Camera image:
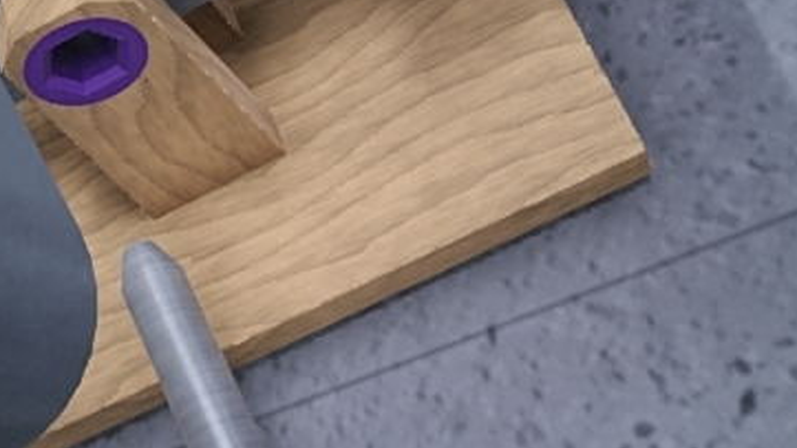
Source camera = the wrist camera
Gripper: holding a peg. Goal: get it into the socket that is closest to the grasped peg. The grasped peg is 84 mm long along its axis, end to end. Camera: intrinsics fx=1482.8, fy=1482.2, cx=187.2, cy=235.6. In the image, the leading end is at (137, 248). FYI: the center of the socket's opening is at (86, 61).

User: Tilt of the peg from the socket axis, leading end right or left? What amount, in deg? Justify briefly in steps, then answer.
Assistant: Leading end at (137, 248)
20 mm back along its center line: (200, 388)
If it were straight, that would be at (178, 389)
The difference has a component of 21.3 px right
At about 8.72 px/mm, that's 21.3 / 8.72 = 2.4 mm
Its back end leans asin(2.4 / 20) = 7° that way, so its leading end points left
So: left, 7°
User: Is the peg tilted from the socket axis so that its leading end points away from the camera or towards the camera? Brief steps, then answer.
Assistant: If it were straight, the peg would be seen about 57° from end-on
It's seen about 63° from end-on
Its back end leans 63 - 57 = 6° away from the camera, so its leading end points towards the camera
So: towards
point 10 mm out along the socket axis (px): (103, 118)
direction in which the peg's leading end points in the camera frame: [-0.38, -0.81, 0.46]
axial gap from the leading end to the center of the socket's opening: 30.6 mm
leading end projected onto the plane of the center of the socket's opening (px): (84, 63)
